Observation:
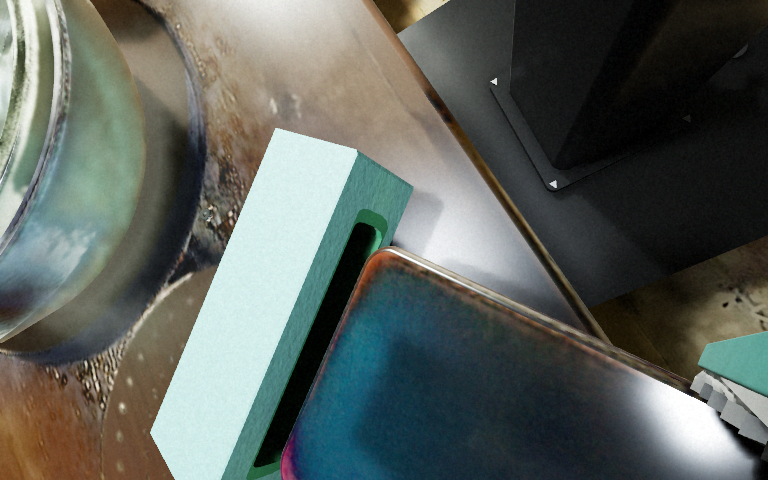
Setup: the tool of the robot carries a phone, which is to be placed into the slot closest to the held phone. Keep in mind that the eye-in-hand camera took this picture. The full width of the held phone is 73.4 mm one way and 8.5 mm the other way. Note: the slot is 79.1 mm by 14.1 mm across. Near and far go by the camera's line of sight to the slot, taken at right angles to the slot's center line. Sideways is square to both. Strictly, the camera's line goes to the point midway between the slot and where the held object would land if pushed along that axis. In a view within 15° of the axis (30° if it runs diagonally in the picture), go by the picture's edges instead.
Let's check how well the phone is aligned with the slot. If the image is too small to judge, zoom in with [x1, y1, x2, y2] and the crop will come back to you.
[160, 100, 540, 480]
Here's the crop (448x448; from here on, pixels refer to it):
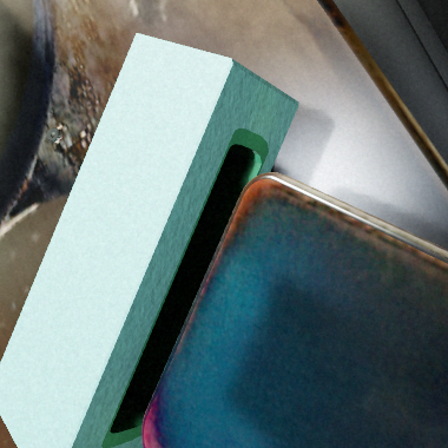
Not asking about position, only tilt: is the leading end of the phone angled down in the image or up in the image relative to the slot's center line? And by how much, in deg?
0°
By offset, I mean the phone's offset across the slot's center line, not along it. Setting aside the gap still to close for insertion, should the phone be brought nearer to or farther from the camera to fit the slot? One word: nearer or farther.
farther
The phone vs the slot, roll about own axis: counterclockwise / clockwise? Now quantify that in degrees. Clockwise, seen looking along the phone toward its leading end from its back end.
1° clockwise
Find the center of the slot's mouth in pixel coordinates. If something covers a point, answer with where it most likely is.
(189, 290)
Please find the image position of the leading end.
(201, 302)
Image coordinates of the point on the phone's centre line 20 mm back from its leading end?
(259, 350)
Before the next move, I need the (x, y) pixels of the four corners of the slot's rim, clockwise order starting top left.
(232, 141), (265, 154), (151, 421), (107, 435)
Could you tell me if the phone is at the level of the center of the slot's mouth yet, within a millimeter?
No
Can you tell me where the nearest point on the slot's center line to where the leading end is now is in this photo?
(206, 304)
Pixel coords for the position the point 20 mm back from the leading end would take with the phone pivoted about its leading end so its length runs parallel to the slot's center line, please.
(259, 350)
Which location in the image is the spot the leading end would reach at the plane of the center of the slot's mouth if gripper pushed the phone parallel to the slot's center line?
(183, 288)
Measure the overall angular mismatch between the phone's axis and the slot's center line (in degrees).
0
